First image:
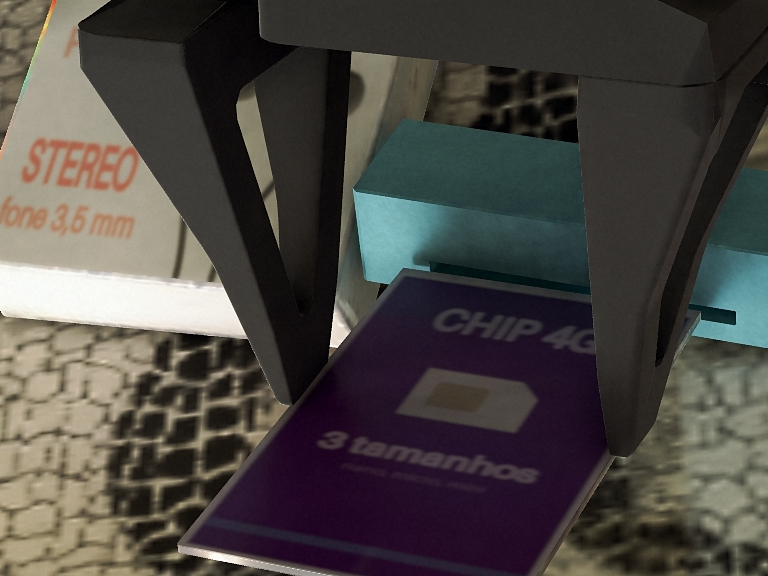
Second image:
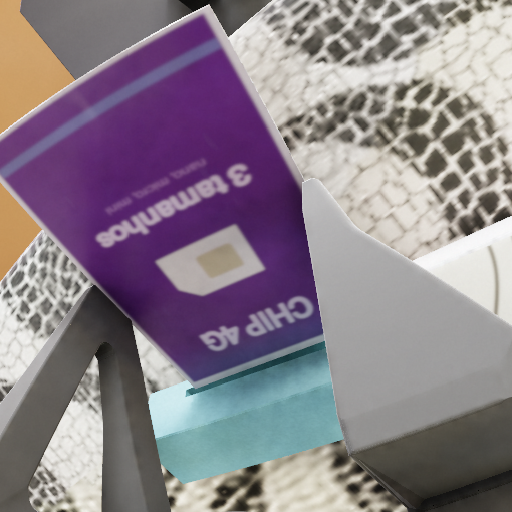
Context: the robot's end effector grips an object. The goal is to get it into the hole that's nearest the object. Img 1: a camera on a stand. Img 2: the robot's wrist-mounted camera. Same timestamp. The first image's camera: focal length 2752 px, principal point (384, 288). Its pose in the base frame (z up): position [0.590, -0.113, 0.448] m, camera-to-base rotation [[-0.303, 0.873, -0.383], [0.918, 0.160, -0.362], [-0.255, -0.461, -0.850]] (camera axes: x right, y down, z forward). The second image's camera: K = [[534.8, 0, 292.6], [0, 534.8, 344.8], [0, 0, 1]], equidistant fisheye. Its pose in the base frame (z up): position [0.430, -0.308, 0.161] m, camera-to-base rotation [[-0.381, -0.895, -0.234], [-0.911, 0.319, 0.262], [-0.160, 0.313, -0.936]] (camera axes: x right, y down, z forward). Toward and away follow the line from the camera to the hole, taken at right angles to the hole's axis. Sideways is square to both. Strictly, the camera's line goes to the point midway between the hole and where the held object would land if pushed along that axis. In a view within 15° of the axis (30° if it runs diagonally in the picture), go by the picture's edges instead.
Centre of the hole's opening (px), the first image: (579, 292)
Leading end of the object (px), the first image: (549, 293)
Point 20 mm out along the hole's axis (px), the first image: (541, 358)
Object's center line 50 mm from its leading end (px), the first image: (444, 439)
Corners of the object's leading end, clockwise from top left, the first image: (403, 267), (701, 311), (701, 320), (404, 276)
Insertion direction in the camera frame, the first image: [0.39, -0.57, 0.72]
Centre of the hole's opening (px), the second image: (269, 364)
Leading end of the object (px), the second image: (280, 354)
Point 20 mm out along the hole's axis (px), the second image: (236, 316)
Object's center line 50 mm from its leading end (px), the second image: (186, 228)
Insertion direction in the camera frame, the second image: [0.41, 0.66, 0.63]
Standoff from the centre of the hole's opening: 2.6 mm
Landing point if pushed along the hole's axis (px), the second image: (284, 360)
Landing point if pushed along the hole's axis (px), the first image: (554, 284)

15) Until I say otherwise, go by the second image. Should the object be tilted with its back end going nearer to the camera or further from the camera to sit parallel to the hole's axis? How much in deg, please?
Further, 6 deg

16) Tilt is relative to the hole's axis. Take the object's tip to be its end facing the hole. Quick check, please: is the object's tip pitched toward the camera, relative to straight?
No

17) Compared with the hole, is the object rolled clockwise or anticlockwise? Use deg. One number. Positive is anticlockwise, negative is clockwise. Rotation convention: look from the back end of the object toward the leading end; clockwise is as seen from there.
1

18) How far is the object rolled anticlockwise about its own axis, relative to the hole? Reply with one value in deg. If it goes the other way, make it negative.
1

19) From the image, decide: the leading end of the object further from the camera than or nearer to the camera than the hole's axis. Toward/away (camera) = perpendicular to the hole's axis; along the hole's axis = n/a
Nearer

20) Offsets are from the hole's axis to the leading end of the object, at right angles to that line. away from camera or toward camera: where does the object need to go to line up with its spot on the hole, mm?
away from camera, 2.6 mm

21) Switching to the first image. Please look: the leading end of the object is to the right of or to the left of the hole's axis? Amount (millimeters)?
Left, 4.6 mm

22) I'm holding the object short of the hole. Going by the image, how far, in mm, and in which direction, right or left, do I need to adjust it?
4.6 mm, right
